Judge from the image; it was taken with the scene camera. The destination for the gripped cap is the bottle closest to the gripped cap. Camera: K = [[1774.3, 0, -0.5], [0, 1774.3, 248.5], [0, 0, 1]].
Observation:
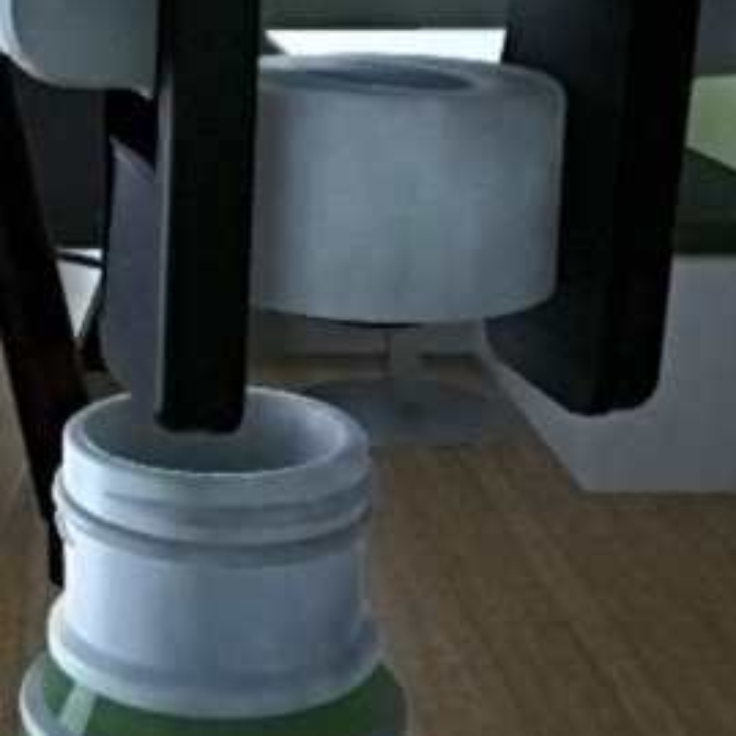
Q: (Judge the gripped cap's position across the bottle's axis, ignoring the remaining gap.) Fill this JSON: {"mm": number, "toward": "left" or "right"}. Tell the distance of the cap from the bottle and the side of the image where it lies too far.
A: {"mm": 12.6, "toward": "right"}
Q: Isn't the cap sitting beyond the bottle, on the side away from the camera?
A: Yes
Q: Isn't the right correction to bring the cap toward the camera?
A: Yes
